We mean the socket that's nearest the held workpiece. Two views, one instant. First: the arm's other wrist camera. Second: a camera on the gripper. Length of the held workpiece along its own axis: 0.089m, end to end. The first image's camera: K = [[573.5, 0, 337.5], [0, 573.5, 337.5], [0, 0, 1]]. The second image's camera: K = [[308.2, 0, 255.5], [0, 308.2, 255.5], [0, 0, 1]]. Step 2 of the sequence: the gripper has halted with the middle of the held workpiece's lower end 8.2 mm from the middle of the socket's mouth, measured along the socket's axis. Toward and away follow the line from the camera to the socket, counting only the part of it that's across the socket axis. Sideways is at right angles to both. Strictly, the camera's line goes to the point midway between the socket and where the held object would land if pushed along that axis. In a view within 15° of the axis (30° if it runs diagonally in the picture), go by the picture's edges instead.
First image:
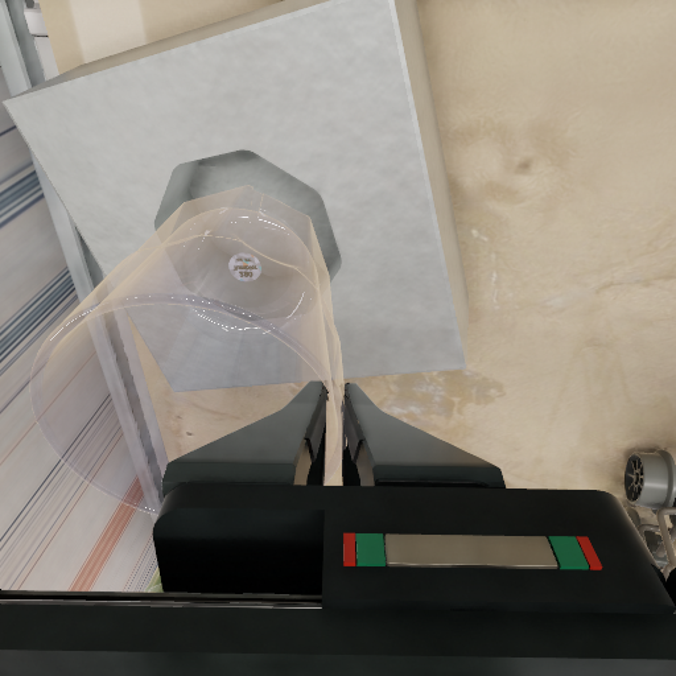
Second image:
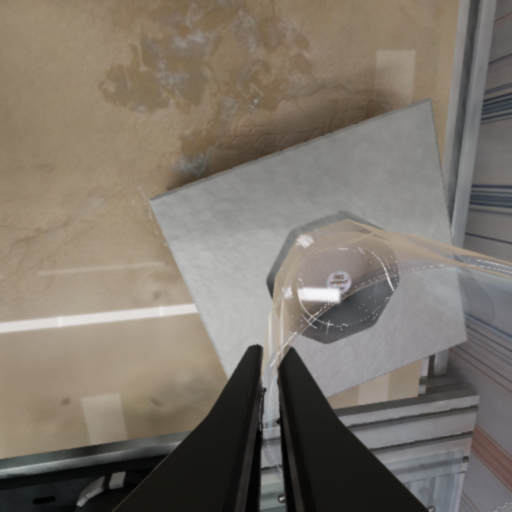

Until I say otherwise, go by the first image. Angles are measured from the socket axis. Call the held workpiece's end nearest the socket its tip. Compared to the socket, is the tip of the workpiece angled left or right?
Left.
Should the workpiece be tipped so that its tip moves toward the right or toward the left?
Its tip should move toward the right.
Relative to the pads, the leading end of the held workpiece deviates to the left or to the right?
right
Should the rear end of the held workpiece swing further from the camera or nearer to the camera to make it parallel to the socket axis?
further
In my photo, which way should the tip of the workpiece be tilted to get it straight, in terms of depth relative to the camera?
Toward the camera
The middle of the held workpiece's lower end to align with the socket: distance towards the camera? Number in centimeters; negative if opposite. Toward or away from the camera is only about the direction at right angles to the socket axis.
0.2
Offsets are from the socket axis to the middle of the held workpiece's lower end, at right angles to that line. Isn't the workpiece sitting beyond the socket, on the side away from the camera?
Yes
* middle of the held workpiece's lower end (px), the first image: (246, 263)
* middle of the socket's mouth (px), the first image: (246, 244)
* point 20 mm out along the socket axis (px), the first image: (229, 271)
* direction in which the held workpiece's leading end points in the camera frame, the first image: [0.04, -0.59, 0.80]
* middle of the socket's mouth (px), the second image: (335, 280)
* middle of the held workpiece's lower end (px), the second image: (337, 280)
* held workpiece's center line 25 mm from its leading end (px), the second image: (351, 301)
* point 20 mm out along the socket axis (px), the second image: (351, 294)
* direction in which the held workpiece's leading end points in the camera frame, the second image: [0.01, -0.30, 0.95]
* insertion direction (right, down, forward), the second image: [-0.15, -0.25, 0.96]
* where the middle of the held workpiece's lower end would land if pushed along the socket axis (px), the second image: (331, 275)
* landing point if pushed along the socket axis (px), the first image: (252, 252)
